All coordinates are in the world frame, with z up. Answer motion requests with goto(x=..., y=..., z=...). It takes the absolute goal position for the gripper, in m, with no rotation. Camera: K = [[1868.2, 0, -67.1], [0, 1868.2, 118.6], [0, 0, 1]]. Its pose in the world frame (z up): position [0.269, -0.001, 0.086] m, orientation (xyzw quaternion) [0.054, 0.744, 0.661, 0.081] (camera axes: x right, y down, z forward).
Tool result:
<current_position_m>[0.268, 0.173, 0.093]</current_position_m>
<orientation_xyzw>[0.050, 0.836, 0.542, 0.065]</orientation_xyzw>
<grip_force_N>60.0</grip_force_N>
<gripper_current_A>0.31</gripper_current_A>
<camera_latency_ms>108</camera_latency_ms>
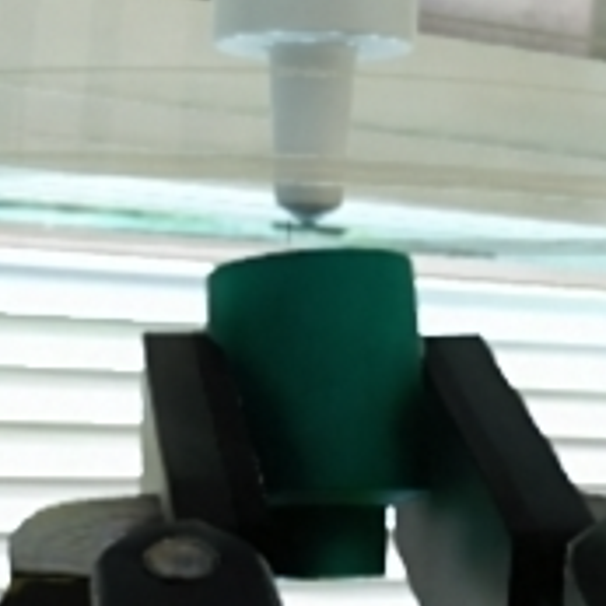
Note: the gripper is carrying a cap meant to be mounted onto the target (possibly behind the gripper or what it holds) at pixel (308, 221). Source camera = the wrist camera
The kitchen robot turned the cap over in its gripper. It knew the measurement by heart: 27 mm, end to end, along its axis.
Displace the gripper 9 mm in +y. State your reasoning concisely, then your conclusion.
Now at [0.268, 0.173, 0.093]
Move by [0.000, 0.009, 0.000]
x: 0.268 + 0.000 = 0.268
y: 0.173 + 0.009 = 0.182
z: 0.093 + 0.000 = 0.093
=> goto(x=0.268, y=0.182, z=0.093)
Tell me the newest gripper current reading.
0.31 A
